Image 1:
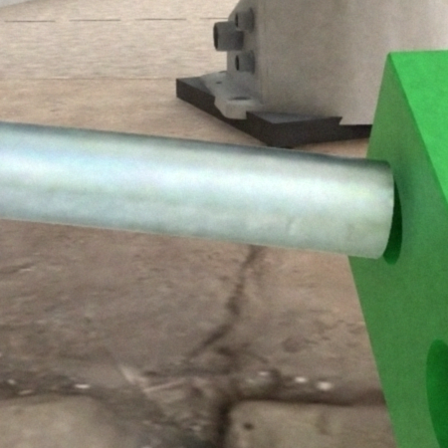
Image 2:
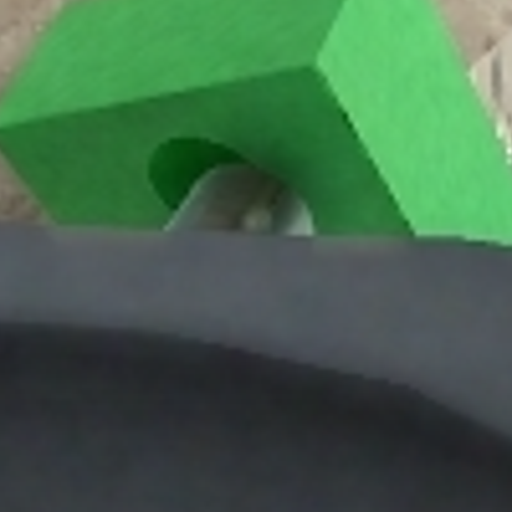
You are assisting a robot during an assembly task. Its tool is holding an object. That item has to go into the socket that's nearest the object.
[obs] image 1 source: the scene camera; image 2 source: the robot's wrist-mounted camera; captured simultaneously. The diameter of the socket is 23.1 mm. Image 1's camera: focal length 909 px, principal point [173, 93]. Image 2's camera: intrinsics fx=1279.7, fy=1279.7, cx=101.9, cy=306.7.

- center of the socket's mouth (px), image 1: [386, 214]
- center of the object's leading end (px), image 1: [383, 209]
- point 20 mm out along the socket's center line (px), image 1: [300, 218]
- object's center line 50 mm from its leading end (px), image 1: [157, 186]
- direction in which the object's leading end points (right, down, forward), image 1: [1.00, 0.10, -0.01]
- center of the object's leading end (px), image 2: [253, 216]
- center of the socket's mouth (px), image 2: [210, 188]
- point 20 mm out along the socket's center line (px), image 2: [164, 276]
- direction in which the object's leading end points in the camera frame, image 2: [0.44, -0.65, 0.62]
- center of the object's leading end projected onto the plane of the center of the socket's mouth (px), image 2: [259, 203]
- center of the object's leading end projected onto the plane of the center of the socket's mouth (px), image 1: [397, 208]

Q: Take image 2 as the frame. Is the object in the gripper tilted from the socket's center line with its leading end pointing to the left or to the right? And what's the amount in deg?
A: right, 4°

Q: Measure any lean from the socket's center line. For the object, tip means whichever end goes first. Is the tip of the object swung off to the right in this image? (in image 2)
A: Yes.

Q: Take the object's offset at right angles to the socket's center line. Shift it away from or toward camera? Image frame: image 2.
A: Away

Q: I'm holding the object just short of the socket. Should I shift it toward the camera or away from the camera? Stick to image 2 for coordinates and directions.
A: I should shift it away from the camera.

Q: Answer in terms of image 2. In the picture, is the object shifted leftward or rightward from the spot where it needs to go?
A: It's shifted rightward.

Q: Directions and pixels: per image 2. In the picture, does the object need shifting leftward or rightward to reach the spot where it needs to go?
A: It needs shifting leftward.

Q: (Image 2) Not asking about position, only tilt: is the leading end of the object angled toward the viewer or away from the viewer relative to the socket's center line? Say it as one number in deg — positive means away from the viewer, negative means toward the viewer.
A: 8

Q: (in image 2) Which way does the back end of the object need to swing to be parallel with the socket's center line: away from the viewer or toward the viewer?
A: away
